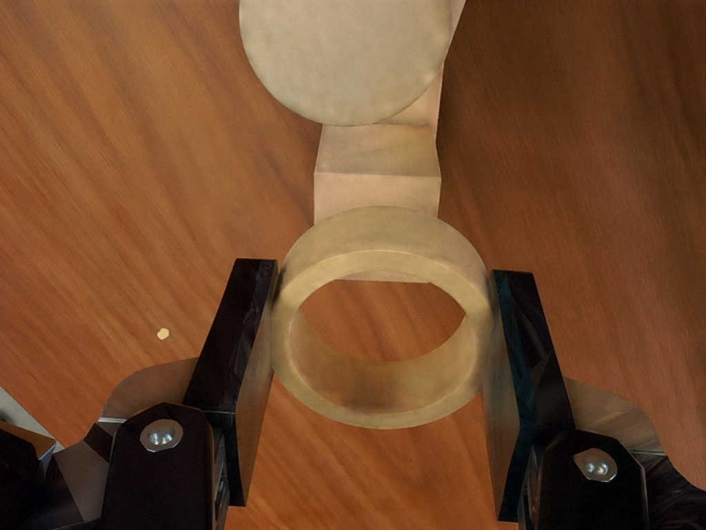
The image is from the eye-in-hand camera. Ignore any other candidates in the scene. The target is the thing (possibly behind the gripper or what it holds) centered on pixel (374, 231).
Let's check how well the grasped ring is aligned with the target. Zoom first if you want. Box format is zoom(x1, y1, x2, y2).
zoom(200, 40, 590, 430)
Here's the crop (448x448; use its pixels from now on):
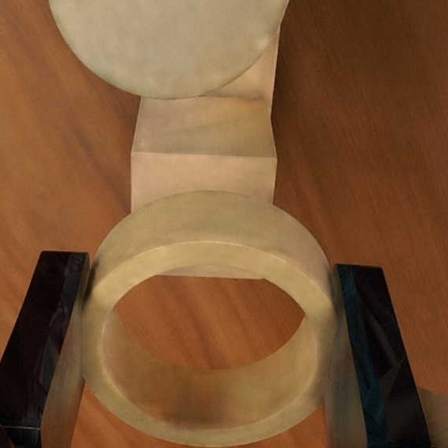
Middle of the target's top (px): [200, 220]
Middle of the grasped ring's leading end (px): [210, 294]
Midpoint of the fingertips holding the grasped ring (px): [208, 302]
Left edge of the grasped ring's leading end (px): [89, 291]
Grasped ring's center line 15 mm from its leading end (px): [207, 354]
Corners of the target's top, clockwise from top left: [129, 153], [278, 158], [265, 280], [131, 275]
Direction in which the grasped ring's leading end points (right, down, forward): [0.06, -0.56, 0.83]
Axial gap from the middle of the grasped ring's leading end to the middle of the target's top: 28.8 mm
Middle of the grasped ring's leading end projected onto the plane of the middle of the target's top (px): [210, 207]
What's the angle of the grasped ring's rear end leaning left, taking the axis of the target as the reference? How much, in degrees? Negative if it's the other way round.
1
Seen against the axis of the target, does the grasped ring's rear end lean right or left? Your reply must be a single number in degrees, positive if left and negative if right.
1
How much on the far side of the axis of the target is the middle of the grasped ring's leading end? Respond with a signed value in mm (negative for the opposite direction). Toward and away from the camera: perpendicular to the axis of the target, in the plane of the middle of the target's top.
-3.0
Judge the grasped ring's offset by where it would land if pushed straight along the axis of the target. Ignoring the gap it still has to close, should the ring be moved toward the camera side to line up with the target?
No
